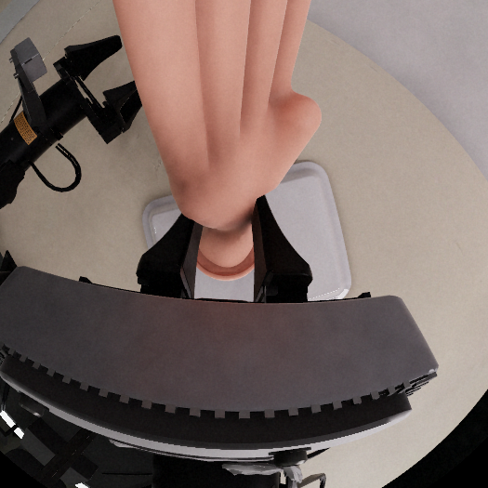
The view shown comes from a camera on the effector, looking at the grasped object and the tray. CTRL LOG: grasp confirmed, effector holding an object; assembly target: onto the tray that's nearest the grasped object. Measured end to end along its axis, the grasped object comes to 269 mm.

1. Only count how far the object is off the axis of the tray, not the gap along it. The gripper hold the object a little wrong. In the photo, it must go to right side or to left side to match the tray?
Right side
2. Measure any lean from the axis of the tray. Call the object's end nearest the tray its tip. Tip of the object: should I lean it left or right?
Right.
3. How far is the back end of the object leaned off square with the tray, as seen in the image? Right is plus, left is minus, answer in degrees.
5°
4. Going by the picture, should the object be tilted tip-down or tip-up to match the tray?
tip-up
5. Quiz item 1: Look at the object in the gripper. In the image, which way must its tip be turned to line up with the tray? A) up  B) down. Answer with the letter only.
A
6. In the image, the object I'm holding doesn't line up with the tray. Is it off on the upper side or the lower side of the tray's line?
upper
